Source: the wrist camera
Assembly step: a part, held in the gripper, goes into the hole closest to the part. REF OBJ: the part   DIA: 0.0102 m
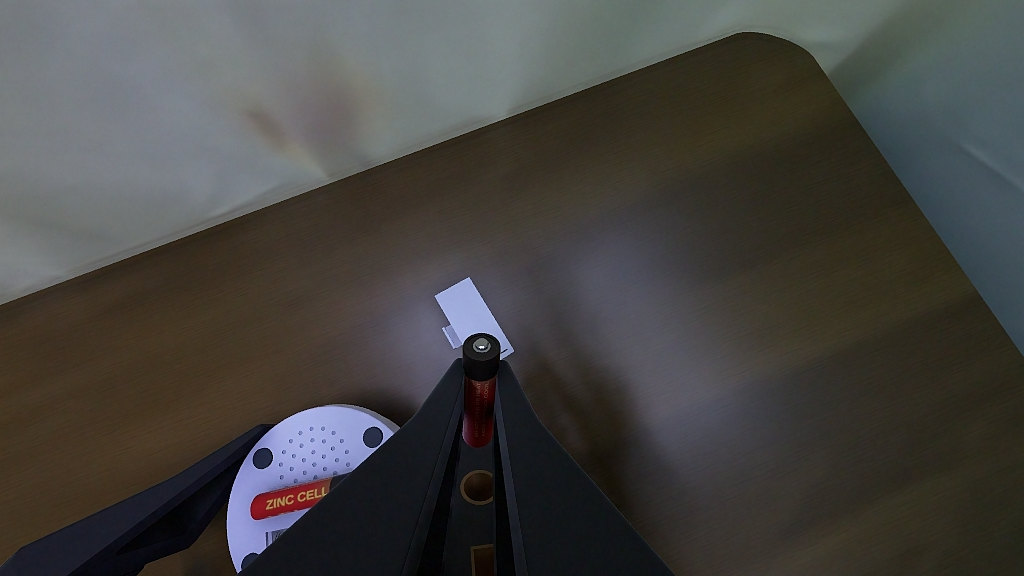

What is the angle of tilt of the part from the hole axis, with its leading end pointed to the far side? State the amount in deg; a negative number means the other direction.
+15
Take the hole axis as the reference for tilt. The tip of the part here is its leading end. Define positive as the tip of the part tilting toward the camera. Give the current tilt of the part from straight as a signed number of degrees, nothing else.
-15
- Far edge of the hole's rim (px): (480, 472)
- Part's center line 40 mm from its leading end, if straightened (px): (484, 330)
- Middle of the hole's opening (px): (479, 486)
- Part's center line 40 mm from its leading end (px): (481, 353)
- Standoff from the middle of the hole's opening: 28.3 mm
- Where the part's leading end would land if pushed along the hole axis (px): (473, 493)
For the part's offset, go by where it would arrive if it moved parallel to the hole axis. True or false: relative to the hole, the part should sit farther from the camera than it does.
True
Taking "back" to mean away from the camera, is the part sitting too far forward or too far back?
too far forward
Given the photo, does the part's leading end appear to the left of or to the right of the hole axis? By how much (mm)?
Left, 2.1 mm
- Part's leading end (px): (477, 434)
